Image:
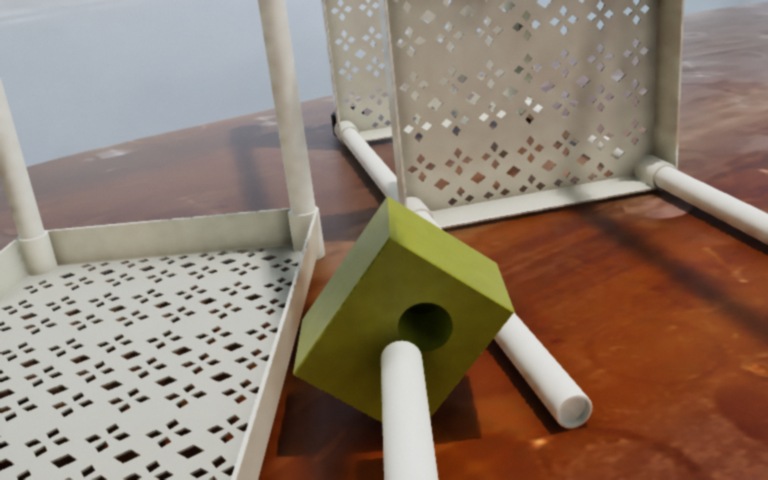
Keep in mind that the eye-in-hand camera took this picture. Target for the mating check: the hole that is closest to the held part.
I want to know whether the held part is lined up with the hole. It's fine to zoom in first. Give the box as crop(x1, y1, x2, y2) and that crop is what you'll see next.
crop(330, 240, 540, 450)
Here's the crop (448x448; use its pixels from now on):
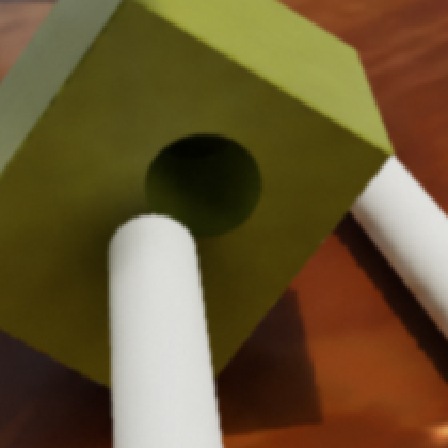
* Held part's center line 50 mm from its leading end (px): (164, 412)
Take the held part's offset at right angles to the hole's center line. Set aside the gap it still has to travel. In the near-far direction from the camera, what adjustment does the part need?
Move it nearer the camera.
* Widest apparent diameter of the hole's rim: 118 px
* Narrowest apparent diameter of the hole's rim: 104 px
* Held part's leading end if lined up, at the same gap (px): (205, 204)
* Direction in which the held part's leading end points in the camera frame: [-0.02, -0.33, 0.94]
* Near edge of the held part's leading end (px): (147, 214)
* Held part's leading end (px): (152, 254)
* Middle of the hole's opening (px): (203, 186)
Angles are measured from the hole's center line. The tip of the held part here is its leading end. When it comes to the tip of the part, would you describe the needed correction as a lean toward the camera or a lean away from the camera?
Toward
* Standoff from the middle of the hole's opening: 6.7 mm
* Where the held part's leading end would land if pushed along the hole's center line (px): (150, 235)
